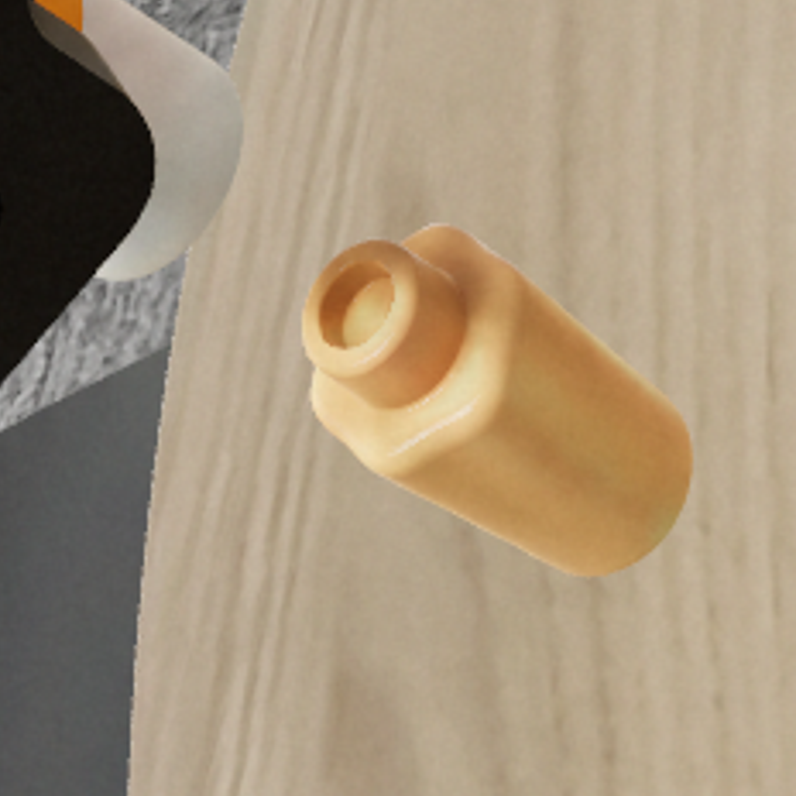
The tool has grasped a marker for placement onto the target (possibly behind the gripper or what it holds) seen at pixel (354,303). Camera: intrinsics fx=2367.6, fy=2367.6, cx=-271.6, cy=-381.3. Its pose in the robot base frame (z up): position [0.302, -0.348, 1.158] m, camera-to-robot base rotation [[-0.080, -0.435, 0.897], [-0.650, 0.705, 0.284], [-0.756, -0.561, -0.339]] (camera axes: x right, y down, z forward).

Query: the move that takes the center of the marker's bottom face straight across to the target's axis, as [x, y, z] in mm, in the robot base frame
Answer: [-3.7, -1.8, 0.0]
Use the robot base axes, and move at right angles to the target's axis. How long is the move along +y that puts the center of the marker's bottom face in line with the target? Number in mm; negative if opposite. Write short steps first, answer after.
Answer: Move down in the image ≈ -0.3 mm, along [-0.39, 0.92, 0.00]
Move farther from the camera ≈ -4.1 mm, along [0.92, 0.39, 0.00]
y: -0.3 × 0.92 + -4.1 × 0.39 = -1.9 mm
Final answer: -1.9
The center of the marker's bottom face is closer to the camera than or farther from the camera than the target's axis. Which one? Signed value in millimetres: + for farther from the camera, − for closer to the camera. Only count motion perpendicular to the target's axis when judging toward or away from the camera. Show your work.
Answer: Leading end at (151, 166), target at (354, 303)
Gap along the axis ≈ 18.2 mm
Pushed straight on, it lands at (321, 284)
Its miss has a component of 38.6 px farther from the camera
Scale that way ≈ 9.36 px/mm
Offset = 38.6 / 9.36 = 4.1 mm
Final answer: +4.1
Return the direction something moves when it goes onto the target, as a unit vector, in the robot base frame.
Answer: [0.00, 0.00, -1.00]
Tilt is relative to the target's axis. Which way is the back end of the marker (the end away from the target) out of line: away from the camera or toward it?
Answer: Toward it
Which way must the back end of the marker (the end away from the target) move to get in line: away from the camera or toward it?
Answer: Away from the camera
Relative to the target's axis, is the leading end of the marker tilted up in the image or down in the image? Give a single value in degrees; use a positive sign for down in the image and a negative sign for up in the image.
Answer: -2
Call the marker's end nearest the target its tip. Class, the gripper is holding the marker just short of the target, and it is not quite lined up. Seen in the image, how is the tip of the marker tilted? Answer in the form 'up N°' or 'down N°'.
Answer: up 2°
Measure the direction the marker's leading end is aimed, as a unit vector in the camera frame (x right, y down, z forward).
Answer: [0.75, 0.52, 0.40]
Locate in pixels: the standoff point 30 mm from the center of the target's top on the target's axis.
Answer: (63, 100)
